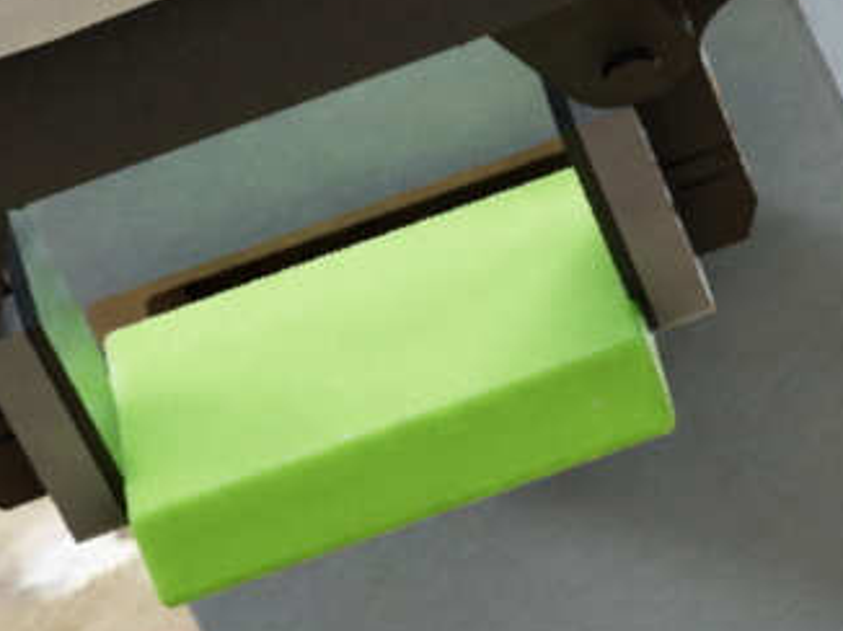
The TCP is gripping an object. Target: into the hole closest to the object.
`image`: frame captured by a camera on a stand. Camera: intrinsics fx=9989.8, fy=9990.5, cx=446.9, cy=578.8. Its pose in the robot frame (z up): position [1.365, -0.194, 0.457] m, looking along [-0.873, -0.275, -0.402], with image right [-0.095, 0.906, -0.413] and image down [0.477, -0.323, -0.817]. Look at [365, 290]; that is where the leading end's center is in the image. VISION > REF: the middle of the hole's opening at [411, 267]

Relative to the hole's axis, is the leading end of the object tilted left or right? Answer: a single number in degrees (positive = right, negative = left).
-9

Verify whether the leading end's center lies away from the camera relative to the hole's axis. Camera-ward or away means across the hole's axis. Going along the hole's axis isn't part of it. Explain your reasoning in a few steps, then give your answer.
Leading end at [365, 290], hole at [411, 267]
Gap along the axis ≈ 11.6 mm
Pushed straight in, it lands at [382, 232]
Its miss has a component of 25.4 px toward the camera
Scale that way ≈ 9.47 px/mm
Offset = 25.4 / 9.47 = 2.7 mm
=> No

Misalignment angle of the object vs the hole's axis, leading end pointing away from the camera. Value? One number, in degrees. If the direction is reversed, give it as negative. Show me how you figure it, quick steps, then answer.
Leading end at [365, 290]
30 mm back along its center line: [385, 404]
If it were straight, that would be at [320, 446]
The difference has a component of 53.8 px toward the camera
At about 9.76 px/mm, that's 53.8 / 9.76 = 5.5 mm
Its rear end leans asin(5.5 / 30) = 11° that way, so its leading end points away from the camera
=> +11

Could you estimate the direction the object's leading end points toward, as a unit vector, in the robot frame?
[-0.98, -0.20, -0.05]

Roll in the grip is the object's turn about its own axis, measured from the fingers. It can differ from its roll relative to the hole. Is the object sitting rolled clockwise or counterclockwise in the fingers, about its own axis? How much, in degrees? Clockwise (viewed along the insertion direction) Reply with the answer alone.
0°

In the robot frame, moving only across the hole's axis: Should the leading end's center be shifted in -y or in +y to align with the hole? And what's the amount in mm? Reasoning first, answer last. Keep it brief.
Move right ≈ 3.4 mm, along [0.03, 0.78, -0.63]
Move away from the camera ≈ 2.7 mm, along [-0.02, -0.63, -0.78]
y: 3.4 × 0.78 + 2.7 × -0.63 = 1.0 mm
=> +y, 1.0 mm

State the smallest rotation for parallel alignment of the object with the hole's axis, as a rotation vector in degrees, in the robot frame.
[0, 3, -14]

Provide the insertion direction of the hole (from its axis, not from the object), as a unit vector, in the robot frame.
[-1.00, 0.04, 0.00]

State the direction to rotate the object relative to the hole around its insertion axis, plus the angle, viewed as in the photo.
counterclockwise, 5°

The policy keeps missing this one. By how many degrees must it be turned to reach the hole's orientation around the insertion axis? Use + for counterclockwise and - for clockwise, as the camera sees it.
5°

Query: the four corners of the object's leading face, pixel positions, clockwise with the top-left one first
[100, 332], [596, 154], [631, 248], [136, 425]

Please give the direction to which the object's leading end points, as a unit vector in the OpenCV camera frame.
[-0.07, -0.36, 0.93]

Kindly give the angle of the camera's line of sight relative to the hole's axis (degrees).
29°

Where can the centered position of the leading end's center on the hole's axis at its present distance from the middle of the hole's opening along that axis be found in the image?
[394, 325]

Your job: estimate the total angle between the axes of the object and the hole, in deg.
14°

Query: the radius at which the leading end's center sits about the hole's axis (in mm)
4.4 mm
